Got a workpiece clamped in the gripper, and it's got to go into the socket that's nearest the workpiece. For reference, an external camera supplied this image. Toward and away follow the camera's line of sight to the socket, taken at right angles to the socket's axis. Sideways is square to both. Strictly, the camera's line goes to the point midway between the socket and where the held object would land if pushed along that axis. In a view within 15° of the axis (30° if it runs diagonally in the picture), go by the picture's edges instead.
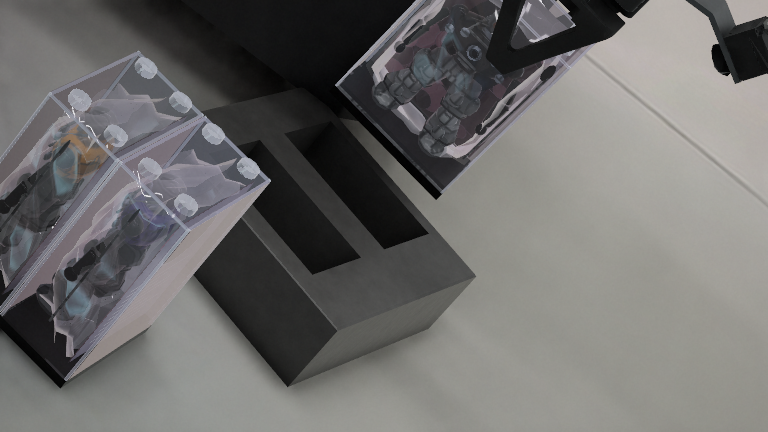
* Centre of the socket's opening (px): (356, 183)
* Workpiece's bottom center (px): (397, 132)
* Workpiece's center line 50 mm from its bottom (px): (453, 75)
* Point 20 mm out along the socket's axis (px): (377, 159)
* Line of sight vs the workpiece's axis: 61°
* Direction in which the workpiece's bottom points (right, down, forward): [-0.61, 0.60, 0.51]
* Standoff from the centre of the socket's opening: 30.3 mm
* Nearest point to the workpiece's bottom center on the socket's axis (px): (388, 147)
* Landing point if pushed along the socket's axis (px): (366, 168)
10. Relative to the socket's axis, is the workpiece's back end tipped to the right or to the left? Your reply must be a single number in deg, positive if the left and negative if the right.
-4
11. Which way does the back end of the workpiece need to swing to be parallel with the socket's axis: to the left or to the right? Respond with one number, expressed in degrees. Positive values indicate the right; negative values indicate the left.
-4
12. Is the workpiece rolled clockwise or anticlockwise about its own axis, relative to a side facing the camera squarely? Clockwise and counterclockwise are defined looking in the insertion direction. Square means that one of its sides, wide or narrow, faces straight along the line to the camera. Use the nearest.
Clockwise
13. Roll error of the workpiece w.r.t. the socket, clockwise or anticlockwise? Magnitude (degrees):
Anticlockwise, 13°
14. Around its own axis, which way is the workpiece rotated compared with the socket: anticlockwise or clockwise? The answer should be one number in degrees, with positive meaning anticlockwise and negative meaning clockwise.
+13
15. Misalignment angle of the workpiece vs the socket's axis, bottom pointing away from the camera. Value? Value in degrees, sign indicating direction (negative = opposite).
+2
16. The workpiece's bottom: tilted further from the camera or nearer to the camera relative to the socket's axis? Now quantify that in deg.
Further, 2°
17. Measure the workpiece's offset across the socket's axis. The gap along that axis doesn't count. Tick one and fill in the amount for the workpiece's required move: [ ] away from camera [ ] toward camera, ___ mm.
Toward camera, 21.4 mm
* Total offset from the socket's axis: 21.5 mm
